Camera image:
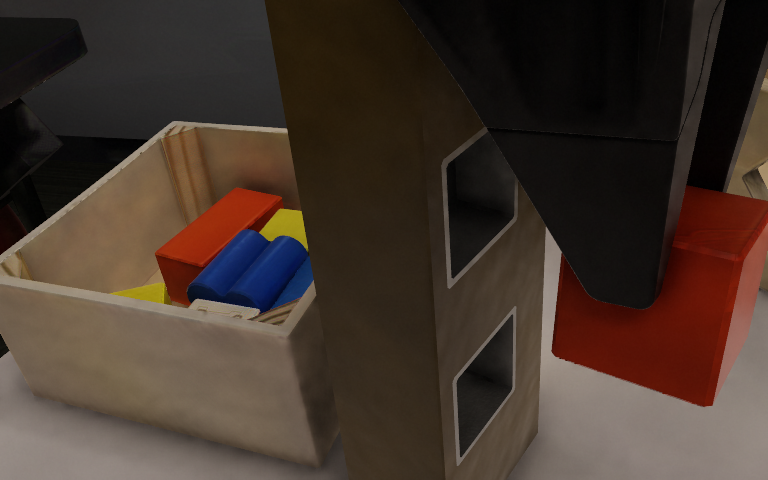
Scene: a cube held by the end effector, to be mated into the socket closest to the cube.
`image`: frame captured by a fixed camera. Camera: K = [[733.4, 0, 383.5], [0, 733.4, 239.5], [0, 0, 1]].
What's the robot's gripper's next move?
Roll the cube 11 deg counterclockwise, as seen from its back end. Move the cube 8.0 mm up in the image and 15.5 mm away from the camera. Then guide it straight in.
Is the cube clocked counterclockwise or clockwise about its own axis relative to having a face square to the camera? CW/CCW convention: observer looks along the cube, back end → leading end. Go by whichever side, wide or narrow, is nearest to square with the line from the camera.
Counterclockwise
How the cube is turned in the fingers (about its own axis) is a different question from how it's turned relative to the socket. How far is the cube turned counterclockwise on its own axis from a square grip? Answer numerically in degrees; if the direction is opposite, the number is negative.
-6
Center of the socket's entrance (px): (483, 193)
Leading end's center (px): (586, 261)
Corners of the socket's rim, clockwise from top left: (446, 165), (515, 109), (514, 217), (451, 280)
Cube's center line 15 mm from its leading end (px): (665, 281)
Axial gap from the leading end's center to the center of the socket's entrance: 32.3 mm
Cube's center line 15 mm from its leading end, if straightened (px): (664, 283)
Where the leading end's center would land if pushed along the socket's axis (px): (444, 220)
